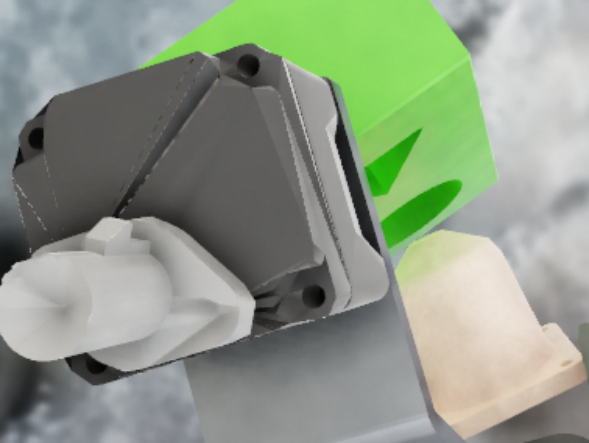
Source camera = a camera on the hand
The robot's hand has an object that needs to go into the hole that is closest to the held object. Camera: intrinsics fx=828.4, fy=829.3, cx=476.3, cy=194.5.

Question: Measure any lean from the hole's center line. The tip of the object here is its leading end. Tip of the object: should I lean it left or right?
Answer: Left.
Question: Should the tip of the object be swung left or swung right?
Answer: It should be swung left.
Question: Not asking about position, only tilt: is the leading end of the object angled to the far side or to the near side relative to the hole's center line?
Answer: near side
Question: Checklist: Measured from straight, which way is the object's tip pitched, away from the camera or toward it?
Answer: The tip is pitched 17.8° toward the camera.
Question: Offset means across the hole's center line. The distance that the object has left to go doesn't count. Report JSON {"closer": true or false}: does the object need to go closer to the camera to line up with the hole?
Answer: {"closer": false}
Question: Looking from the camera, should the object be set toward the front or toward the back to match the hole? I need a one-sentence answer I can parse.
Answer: It should be set toward the back.
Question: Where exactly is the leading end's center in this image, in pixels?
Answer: [425, 238]
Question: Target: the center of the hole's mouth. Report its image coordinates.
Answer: [410, 219]
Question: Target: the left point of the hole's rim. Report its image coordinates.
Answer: [357, 256]
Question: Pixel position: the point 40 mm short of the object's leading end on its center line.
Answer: [495, 384]
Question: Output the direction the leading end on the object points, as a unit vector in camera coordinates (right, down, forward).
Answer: [-0.42, -0.90, -0.08]
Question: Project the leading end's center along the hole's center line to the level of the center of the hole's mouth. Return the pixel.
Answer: [406, 211]
